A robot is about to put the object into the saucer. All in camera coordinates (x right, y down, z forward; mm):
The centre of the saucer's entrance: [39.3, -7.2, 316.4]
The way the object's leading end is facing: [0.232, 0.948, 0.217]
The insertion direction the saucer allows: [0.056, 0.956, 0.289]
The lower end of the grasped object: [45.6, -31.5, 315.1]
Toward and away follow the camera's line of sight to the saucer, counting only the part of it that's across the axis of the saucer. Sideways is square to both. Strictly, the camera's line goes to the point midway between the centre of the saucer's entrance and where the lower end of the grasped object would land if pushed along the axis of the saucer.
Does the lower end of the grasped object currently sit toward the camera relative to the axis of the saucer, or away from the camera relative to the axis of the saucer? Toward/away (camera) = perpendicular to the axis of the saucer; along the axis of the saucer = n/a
Away
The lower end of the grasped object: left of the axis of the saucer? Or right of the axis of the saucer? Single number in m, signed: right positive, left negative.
0.007
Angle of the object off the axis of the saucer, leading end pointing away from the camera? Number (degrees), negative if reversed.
-3
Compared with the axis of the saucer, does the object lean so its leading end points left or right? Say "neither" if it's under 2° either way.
Right
